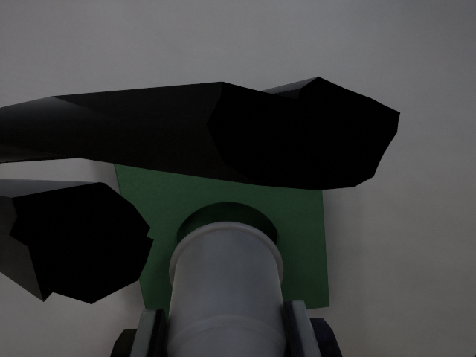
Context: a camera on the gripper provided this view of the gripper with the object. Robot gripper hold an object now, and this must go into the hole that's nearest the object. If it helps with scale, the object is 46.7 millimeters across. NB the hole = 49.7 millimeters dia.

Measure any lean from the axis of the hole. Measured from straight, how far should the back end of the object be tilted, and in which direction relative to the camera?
5°, toward the camera
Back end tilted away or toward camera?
away
